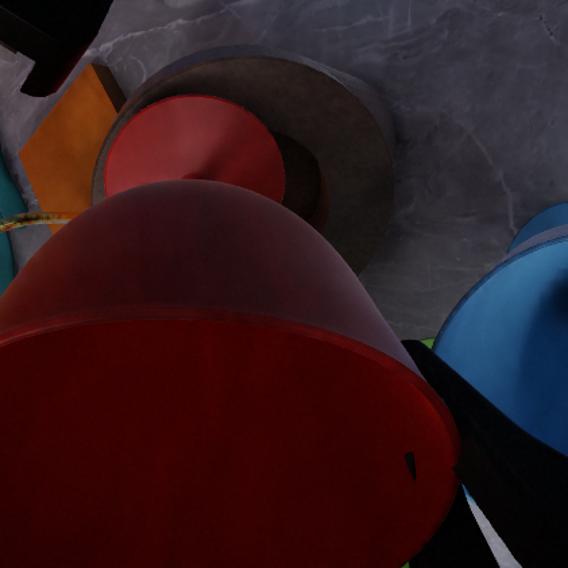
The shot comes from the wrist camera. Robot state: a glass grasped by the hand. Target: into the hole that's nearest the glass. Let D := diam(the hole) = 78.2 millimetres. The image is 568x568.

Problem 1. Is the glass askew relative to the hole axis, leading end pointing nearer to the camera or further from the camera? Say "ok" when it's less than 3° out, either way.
Further

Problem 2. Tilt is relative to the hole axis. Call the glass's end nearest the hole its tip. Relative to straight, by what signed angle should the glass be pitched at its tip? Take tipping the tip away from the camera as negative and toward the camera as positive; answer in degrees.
+5°
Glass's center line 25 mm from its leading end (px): x=193, y=204
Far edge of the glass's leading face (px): x=202, y=262

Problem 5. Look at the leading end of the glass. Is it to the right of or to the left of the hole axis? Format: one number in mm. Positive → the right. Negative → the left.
-21.0

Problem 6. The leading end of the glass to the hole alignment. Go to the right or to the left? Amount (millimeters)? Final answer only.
21.0 mm right
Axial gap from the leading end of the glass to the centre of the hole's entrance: 14.8 mm
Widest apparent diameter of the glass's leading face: 180 px
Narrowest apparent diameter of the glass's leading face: 168 px

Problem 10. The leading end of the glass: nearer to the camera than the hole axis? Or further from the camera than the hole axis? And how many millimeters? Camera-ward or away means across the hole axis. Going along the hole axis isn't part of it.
21.7 mm nearer
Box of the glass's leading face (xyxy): [105, 94, 284, 262]
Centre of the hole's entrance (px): x=245, y=208

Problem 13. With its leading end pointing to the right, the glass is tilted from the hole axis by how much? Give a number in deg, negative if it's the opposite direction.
0

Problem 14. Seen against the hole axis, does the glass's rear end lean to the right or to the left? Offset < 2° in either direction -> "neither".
neither
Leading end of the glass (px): x=194, y=182
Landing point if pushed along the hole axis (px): x=194, y=169
